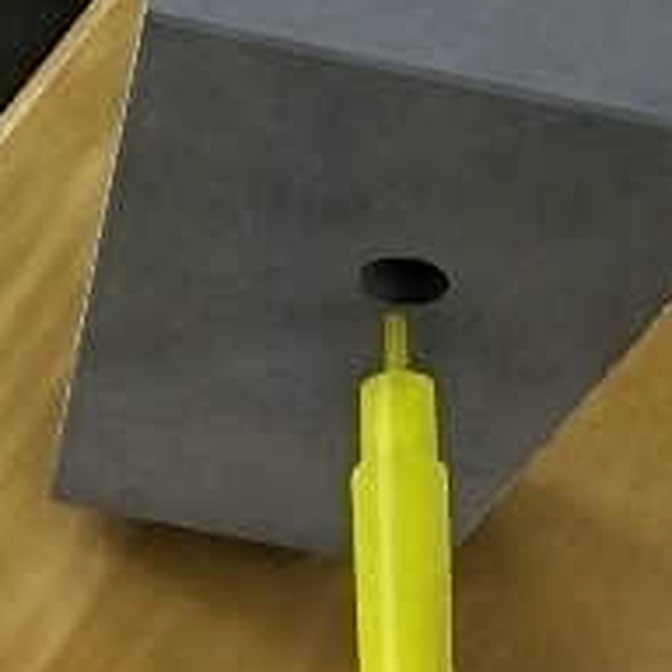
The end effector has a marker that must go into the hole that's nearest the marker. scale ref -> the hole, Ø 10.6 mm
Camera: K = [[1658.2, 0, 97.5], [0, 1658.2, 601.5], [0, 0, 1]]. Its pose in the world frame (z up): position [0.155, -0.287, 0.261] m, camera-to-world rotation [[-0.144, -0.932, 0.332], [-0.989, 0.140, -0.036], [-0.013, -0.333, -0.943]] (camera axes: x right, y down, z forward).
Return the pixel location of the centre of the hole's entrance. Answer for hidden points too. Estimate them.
(402, 282)
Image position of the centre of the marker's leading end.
(394, 314)
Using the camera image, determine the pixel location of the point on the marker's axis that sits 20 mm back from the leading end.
(399, 469)
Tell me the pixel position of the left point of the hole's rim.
(356, 278)
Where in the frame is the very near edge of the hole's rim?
(405, 257)
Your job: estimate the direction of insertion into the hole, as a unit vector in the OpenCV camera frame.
[0.16, -0.93, 0.33]
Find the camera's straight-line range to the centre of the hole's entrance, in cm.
20.0 cm
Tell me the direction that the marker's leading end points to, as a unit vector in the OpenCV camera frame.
[0.03, -0.94, 0.34]
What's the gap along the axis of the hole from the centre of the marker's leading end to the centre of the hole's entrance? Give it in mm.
2.0 mm
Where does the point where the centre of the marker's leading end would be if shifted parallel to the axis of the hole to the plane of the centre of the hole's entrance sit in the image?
(396, 300)
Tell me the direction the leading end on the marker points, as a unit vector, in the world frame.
[0.98, -0.17, 0.00]
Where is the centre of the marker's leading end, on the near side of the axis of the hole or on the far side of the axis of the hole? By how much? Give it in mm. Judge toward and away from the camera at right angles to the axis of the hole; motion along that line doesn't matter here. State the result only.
4.2 mm to the far side
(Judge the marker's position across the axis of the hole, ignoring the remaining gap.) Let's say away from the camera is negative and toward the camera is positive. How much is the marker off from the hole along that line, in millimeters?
-4.2 mm
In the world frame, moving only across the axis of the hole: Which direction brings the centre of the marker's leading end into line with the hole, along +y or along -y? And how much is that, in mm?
0.1 mm -y
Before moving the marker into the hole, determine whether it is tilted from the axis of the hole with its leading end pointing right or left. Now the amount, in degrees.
8 deg left
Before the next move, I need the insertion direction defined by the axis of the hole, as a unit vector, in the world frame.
[0.95, -0.30, 0.00]
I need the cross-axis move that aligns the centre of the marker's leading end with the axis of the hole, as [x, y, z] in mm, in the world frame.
[0.0, -0.1, 4.2]
